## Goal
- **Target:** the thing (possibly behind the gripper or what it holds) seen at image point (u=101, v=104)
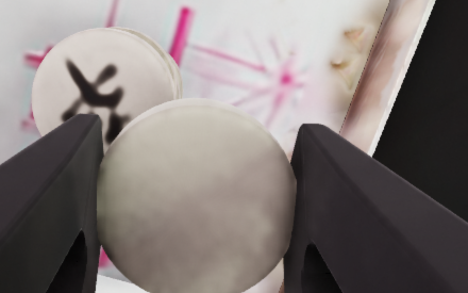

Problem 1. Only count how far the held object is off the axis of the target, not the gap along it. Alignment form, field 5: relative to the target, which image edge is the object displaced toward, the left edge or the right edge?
Right edge
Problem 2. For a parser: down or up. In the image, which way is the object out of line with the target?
down
